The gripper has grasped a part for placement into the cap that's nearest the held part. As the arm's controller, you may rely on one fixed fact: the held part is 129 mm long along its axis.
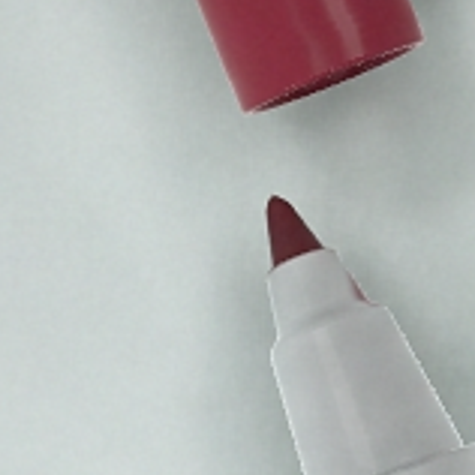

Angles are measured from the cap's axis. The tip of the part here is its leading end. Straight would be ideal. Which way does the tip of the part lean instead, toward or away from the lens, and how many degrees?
Away from the lens, 15.4°
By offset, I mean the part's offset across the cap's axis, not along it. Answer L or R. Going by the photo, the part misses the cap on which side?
L
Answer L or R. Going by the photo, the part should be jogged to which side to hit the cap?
R
